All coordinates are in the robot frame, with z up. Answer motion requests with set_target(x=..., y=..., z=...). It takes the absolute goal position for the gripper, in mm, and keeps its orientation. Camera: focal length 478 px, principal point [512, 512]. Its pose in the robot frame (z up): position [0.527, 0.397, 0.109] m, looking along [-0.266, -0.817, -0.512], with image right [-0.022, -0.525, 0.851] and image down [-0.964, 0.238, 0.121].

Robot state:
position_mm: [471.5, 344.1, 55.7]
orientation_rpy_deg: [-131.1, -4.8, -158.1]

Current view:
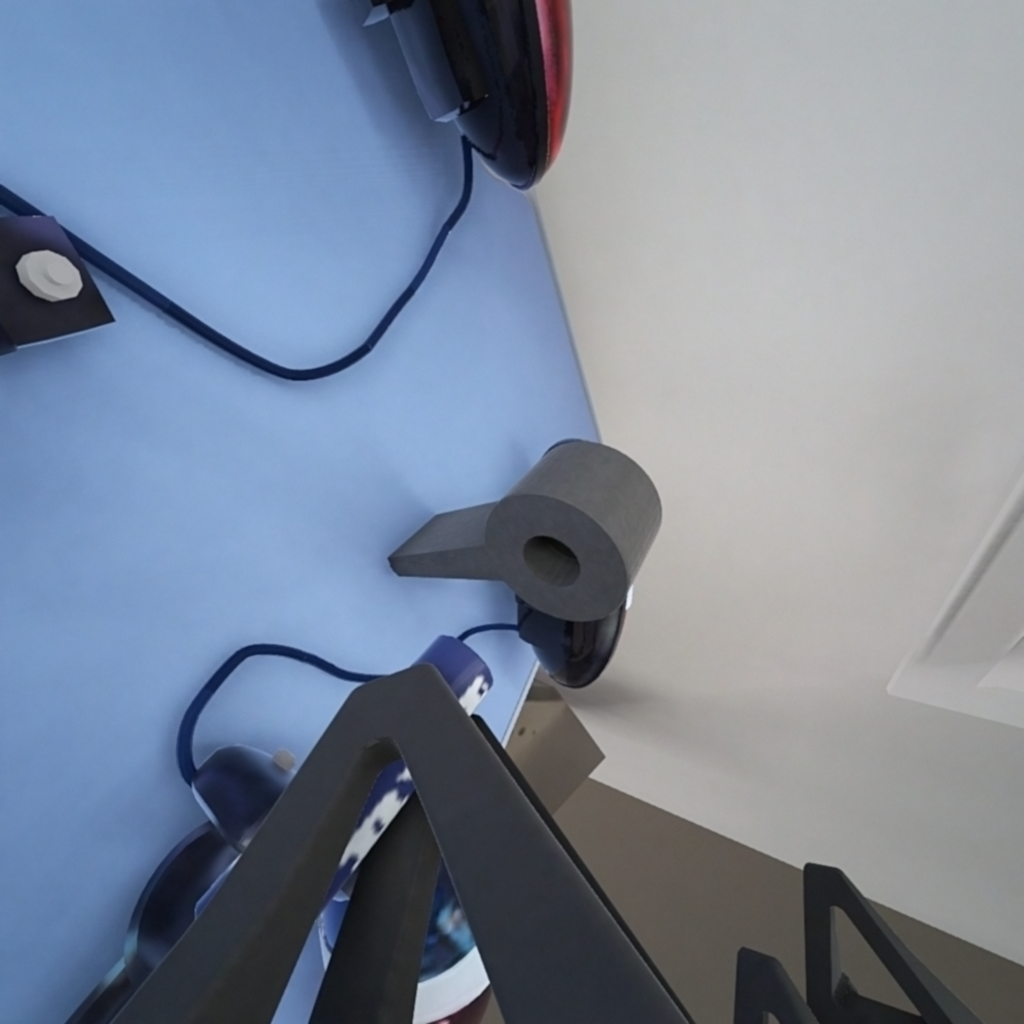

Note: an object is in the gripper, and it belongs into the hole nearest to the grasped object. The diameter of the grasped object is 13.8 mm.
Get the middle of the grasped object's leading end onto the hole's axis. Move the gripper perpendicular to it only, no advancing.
set_target(x=470.1, y=343.6, z=57.3)
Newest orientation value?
[-131.1, -4.8, -158.1]
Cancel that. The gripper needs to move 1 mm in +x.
set_target(x=472.5, y=344.1, z=55.7)
